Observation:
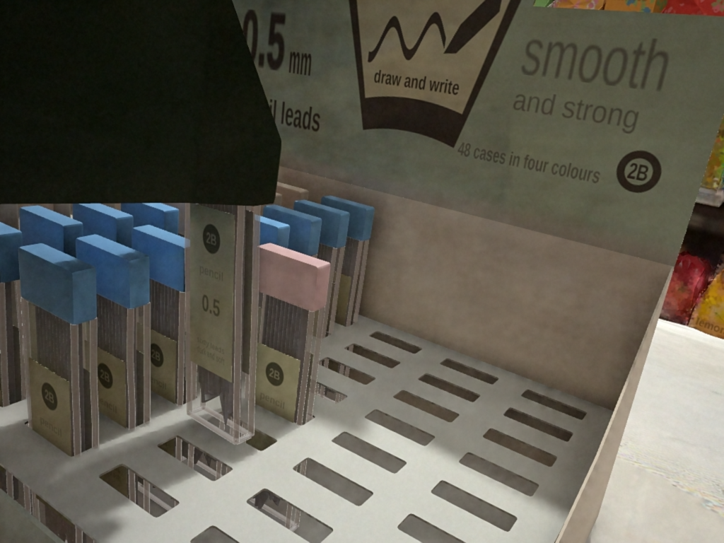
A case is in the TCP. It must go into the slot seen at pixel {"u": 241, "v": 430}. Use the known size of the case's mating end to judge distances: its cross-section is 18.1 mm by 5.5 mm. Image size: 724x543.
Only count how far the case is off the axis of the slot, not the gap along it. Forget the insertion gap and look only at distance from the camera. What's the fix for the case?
Move it away from the camera.

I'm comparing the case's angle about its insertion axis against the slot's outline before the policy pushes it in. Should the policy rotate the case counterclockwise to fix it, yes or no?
Yes.

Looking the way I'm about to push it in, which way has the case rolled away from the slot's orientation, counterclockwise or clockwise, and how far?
Clockwise, 6.0°.

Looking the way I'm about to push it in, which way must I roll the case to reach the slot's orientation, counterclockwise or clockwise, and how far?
Counterclockwise, 6.0°.

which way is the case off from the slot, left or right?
left

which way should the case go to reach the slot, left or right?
right

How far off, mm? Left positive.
5 mm

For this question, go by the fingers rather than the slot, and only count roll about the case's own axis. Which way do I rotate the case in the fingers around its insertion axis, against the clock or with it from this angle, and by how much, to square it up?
Against the clock, 8.4°

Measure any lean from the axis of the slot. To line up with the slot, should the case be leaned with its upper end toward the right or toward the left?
Its upper end should be leaned toward the right.

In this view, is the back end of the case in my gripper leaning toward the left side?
Yes

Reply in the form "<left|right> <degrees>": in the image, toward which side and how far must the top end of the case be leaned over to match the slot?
right 2.7

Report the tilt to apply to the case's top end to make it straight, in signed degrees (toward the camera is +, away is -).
+2.6°

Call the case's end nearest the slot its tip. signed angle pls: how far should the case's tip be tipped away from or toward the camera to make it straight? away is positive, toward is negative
+2.6°
